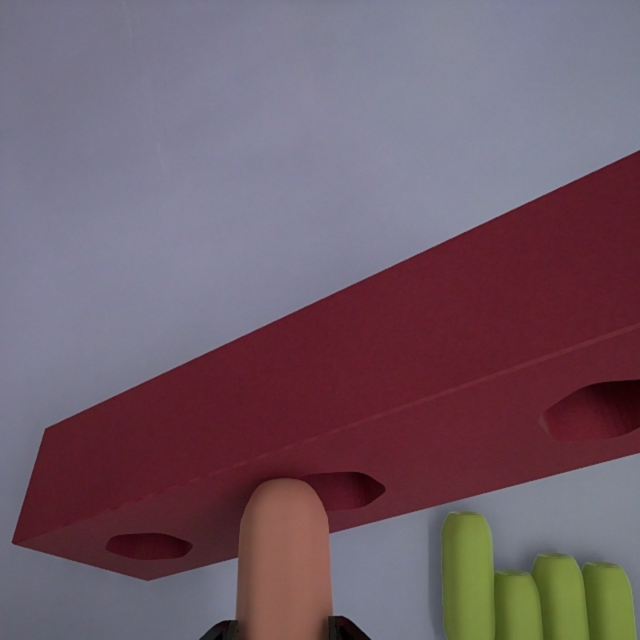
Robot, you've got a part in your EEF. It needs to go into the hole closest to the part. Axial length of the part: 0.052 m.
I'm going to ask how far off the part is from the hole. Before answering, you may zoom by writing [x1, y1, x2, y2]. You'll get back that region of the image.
[100, 270, 470, 640]
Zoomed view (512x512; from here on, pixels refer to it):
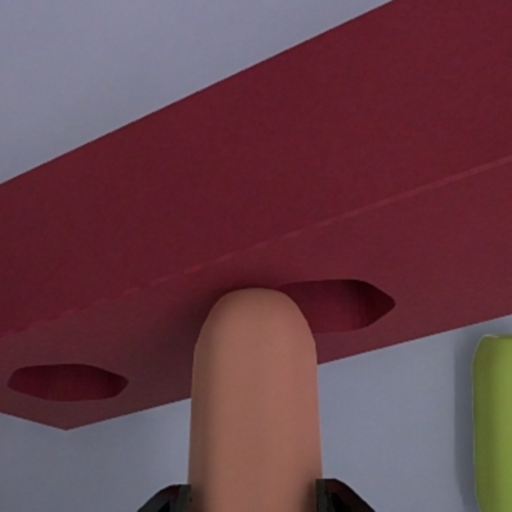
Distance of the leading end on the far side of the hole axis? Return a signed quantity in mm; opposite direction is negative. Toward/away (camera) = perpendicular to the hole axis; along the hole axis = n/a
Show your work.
Leading end at (254,302), hole at (323,308)
Gap along the axis ≈ 1.2 mm
Pushed straight in, it lands at (254,296)
Its miss has a component of 14.2 px toward the camera
Scale that way ≈ 2.2 px/mm
Offset = 14.2 / 2.2 = 6.5 mm
Final answer: -6.5
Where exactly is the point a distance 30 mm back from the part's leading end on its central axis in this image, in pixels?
(254,489)
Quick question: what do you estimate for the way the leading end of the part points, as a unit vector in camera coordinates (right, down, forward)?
[-0.04, -0.76, 0.64]
